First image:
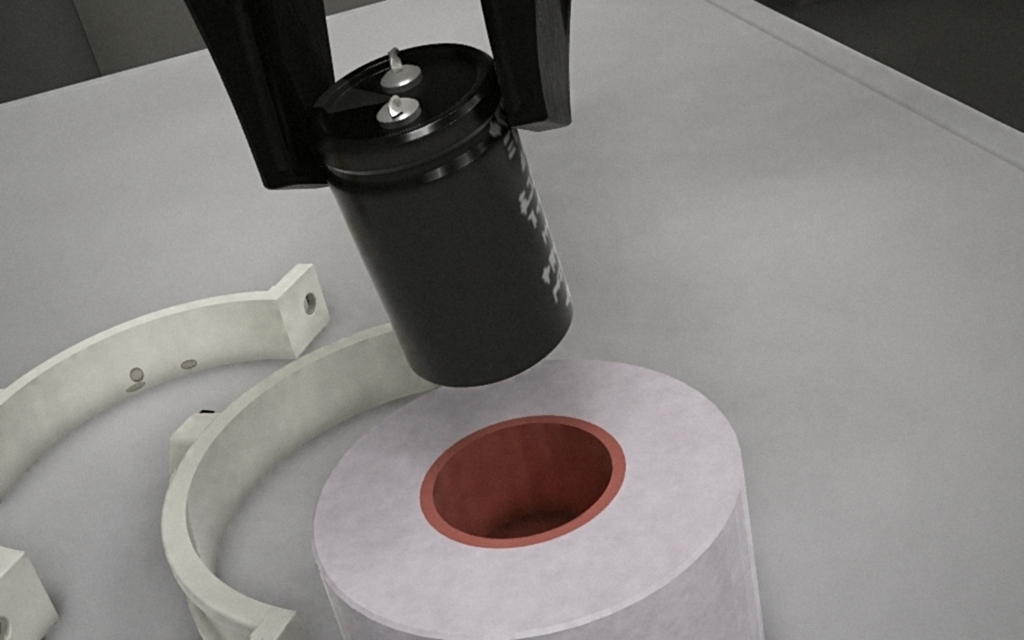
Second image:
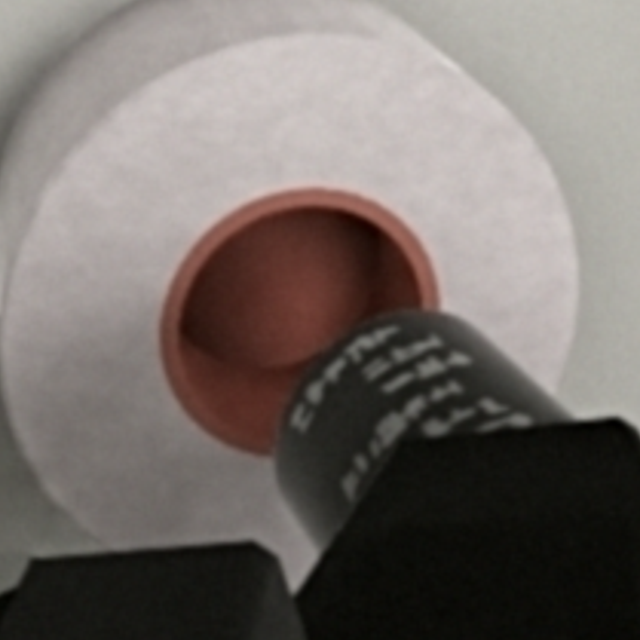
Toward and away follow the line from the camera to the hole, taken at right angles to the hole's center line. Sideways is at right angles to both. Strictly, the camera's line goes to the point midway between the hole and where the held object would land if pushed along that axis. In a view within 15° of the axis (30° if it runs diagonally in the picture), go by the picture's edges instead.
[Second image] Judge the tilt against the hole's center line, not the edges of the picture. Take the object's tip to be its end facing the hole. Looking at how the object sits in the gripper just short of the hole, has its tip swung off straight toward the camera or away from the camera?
Its tip has swung 5° toward the camera.
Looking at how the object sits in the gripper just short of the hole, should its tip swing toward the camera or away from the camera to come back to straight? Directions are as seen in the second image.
Its tip should swing 5° away from the camera.
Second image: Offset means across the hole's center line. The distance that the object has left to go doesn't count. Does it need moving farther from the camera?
Yes.
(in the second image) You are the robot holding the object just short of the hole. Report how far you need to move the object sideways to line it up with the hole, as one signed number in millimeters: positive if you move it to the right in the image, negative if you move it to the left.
-3.7 mm
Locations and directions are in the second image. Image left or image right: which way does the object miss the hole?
Image right
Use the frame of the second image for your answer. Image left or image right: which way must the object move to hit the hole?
Image left
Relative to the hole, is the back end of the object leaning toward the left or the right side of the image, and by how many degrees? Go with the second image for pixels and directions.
Toward the right side, 7 degrees
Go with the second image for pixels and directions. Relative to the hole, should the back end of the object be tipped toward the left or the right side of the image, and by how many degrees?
Toward the left side, 7 degrees
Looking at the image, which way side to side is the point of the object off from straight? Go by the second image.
Left
